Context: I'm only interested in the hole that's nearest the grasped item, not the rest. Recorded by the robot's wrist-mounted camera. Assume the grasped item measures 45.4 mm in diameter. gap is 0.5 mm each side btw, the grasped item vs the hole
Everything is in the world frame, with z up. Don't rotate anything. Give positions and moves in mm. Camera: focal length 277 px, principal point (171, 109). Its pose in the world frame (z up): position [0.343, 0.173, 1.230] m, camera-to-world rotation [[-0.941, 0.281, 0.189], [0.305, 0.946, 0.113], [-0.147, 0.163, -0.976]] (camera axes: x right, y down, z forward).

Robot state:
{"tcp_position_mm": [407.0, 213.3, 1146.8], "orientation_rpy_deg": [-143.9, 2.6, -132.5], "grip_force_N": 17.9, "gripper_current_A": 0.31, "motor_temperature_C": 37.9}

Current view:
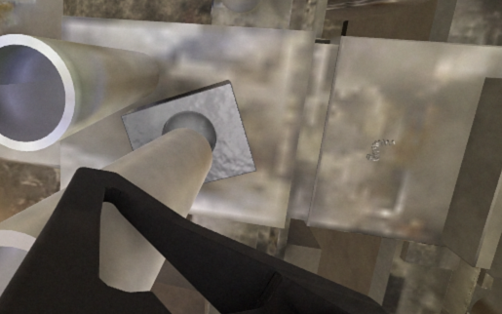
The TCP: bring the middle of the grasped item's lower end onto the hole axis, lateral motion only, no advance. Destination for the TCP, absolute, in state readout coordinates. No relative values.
[401.3, 203.1, 1146.8]
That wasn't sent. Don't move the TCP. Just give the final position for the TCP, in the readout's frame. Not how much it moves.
[407.0, 213.3, 1146.8]
